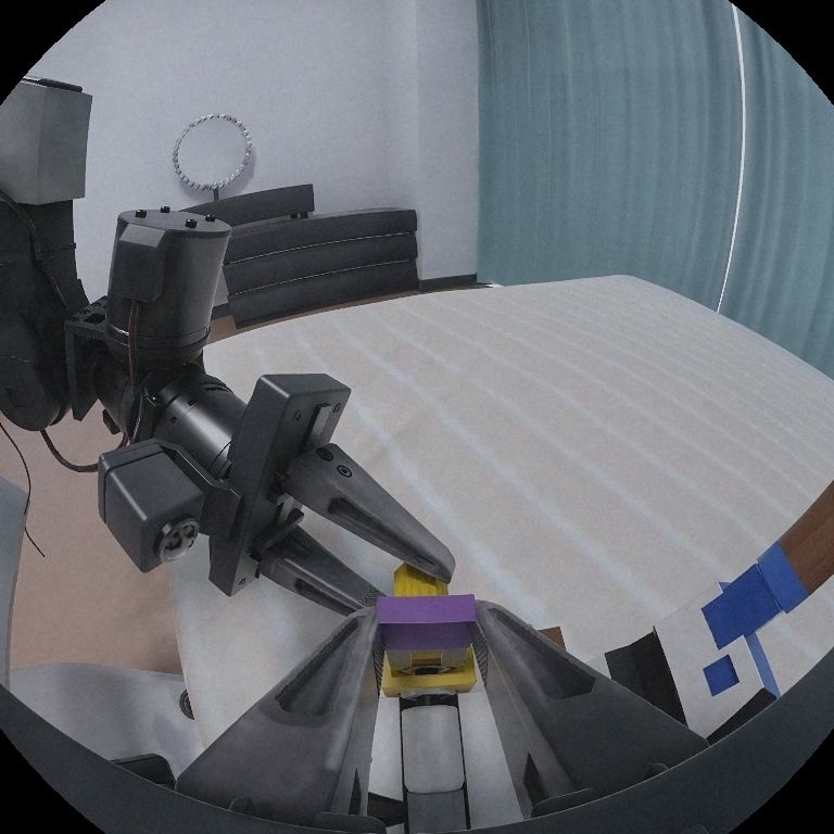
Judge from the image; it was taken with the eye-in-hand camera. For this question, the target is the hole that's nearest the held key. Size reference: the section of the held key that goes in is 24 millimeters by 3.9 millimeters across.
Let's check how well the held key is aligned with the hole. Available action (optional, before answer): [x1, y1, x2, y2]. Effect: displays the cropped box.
[380, 590, 500, 710]
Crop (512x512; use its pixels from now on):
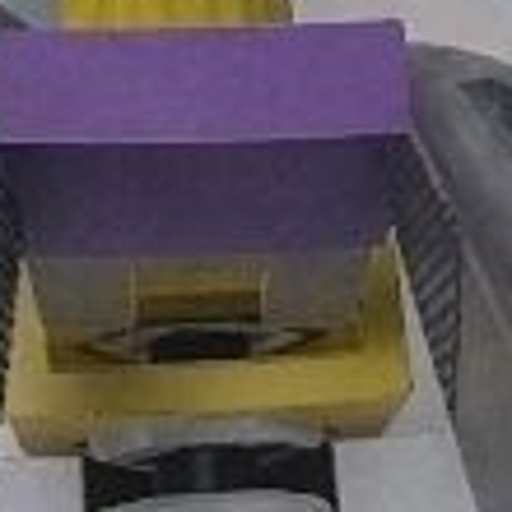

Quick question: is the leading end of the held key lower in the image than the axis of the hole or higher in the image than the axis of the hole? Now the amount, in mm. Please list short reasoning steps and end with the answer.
Lower end at x=198, y=319, hole at x=204, y=330
Gap along the axis ≈ 2.4 mm
Pushed straight in, it lands at x=198, y=327
Its miss has a component of 3.5 px up in the image
Scale that way ≈ 11.2 px/mm
Offset = 3.5 / 11.2 = 0.3 mm
Answer: higher, 0.3 mm

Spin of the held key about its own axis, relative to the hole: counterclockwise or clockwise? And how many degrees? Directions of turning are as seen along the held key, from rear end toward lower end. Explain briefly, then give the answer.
Across its lower end, its midline runs from x=54, y=320 to x=343, y=313
Matched to the hole, that would run from x=54, y=325 to x=342, y=308
So it's rolled about 2° clockwise
Answer: clockwise, 2°

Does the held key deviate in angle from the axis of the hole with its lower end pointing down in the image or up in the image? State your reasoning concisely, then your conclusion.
Lower end at x=198, y=319
30 mm back along its center line: x=198, y=171
If it were straight, that would be at x=204, y=205
The difference has a component of 35.1 px up in the image
At about 14.19 px/mm, that's 35.1 / 14.19 = 2.5 mm
Its rear end leans asin(2.5 / 30) = 5° that way, so its lower end points down in the image
Answer: down

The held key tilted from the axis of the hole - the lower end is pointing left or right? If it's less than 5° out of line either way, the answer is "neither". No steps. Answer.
neither

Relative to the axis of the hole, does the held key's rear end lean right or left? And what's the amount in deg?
left, 1°

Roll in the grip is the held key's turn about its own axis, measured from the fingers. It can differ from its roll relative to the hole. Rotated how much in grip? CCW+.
-2°

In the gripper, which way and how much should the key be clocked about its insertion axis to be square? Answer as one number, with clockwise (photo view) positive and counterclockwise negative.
-2°
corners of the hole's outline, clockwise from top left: x=47, y=300, x=355, y=283, x=363, y=353, x=48, y=371
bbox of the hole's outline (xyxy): [47, 283, 363, 371]
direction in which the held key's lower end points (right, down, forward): [0.02, 0.86, 0.52]
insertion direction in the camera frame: [0.01, 0.81, 0.59]
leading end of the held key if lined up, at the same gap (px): x=204, y=323
